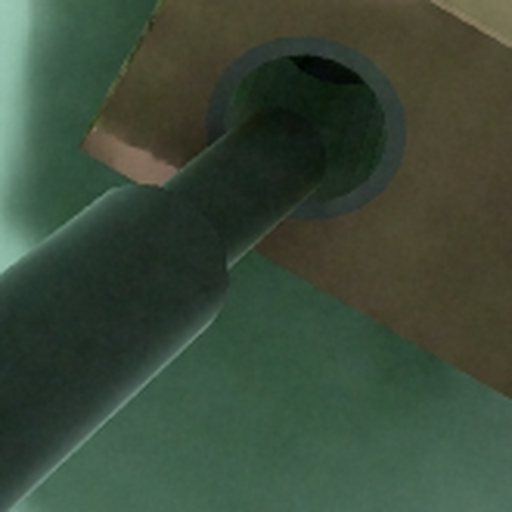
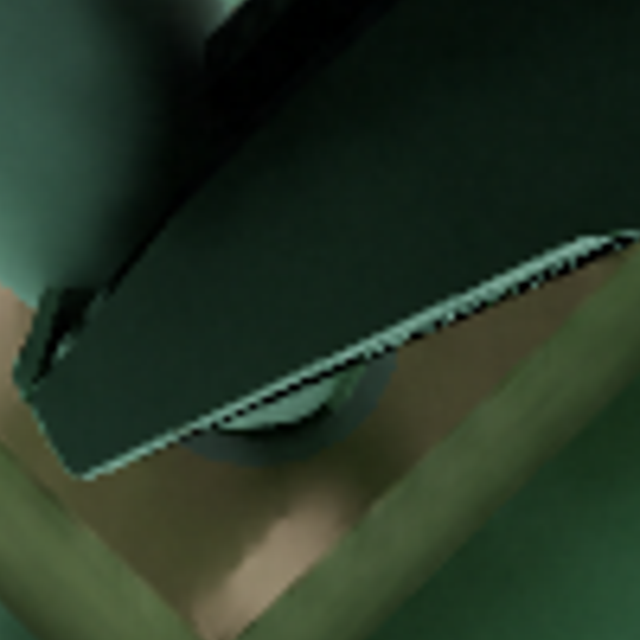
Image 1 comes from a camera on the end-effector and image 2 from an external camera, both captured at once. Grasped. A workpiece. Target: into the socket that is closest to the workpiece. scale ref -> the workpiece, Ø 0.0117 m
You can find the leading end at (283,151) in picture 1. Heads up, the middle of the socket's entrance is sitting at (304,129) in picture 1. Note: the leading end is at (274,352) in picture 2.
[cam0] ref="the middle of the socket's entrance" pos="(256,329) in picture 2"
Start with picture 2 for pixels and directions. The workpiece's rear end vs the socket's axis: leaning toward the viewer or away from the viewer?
Toward

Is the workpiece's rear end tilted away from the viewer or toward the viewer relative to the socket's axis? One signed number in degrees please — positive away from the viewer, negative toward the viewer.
-13.9

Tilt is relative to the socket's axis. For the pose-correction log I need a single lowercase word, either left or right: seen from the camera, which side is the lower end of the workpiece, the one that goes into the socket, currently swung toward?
right

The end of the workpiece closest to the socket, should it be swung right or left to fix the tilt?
It should be swung left.

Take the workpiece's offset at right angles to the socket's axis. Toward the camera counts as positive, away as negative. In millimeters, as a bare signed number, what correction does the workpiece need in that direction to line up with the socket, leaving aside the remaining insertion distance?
-2

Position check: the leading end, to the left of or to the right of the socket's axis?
Right

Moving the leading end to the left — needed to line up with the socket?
Yes

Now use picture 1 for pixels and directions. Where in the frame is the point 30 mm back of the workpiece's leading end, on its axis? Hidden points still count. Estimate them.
(108,299)

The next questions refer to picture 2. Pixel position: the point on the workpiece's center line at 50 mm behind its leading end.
(174,232)

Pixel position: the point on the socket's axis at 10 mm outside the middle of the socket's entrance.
(263,266)

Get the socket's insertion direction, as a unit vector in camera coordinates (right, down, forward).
[-0.03, 0.26, 0.97]

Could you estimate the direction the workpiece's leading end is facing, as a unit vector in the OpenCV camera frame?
[0.09, 0.03, 1.00]

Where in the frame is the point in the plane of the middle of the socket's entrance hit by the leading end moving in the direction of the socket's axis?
(273,360)

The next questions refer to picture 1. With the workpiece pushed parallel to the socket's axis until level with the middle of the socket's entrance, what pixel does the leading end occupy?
(286,144)

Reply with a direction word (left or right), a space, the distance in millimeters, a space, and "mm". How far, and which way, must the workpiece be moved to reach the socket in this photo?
right 1 mm

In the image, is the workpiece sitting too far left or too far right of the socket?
Left

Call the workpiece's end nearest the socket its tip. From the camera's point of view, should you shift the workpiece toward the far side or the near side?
The near side

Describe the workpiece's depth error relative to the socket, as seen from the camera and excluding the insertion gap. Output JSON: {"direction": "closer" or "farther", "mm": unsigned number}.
{"direction": "farther", "mm": 2}
